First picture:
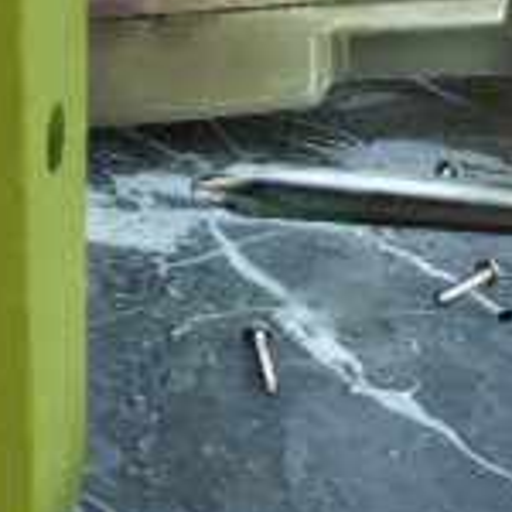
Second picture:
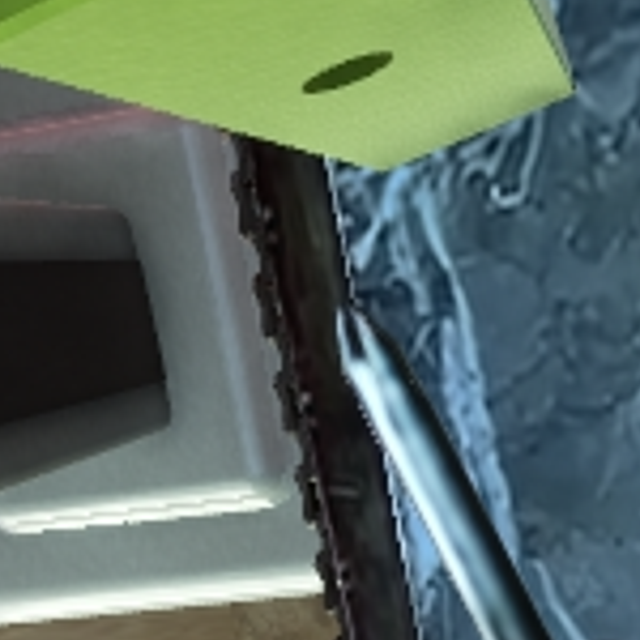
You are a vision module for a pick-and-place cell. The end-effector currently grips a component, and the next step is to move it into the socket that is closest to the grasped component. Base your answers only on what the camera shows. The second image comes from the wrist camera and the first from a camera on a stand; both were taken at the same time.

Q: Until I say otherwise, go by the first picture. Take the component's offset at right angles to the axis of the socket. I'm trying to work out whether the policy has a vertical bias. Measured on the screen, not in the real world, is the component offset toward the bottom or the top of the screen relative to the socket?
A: Bottom
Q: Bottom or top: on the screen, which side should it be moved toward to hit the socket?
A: top
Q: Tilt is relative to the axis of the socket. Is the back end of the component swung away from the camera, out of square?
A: Yes
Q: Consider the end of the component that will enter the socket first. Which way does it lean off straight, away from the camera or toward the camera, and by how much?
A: Toward the camera, 7°
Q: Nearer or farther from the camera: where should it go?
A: farther
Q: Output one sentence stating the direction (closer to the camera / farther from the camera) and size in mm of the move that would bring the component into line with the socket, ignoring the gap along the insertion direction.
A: Move it 6.5 mm farther from the camera.
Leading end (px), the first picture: (191, 186)
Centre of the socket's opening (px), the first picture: (55, 138)
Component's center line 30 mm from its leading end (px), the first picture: (475, 206)
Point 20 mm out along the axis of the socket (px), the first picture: (232, 157)
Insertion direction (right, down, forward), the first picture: [-0.98, -0.12, 0.12]
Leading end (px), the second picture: (342, 302)
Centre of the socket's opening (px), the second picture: (347, 73)
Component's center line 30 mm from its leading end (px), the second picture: (496, 597)
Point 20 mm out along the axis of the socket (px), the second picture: (432, 311)
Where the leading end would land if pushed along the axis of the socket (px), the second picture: (269, 108)
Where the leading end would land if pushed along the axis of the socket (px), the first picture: (38, 169)
